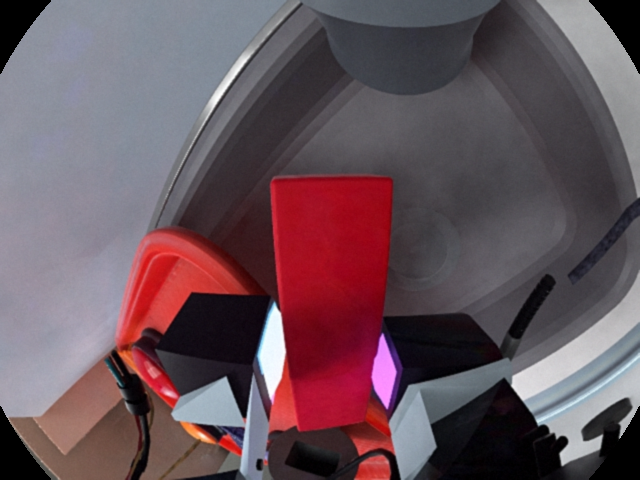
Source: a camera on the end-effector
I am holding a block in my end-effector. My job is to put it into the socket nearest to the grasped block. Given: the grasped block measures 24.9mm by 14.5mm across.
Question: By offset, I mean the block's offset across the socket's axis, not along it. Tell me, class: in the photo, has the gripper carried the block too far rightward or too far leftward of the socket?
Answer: It has carried it too far rightward.

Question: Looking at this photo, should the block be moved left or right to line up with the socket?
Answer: It should be moved left.

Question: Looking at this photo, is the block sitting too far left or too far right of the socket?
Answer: It's sitting too far right.

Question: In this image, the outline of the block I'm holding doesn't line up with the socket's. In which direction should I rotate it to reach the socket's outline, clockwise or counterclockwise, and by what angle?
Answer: Clockwise, 28.1°.

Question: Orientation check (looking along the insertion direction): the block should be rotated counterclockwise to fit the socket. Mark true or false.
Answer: False

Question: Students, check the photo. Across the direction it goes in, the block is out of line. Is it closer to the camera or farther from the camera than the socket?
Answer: Farther

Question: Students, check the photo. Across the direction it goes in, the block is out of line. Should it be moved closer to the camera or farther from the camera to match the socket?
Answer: Closer

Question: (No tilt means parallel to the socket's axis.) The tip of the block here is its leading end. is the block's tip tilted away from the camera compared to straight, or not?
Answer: no

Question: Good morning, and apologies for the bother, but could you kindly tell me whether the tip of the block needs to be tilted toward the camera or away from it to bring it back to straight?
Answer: Away

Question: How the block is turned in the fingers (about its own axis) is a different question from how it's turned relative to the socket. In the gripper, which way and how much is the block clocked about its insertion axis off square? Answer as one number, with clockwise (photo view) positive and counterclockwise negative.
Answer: -9.3°

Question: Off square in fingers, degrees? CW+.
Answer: -9.3°
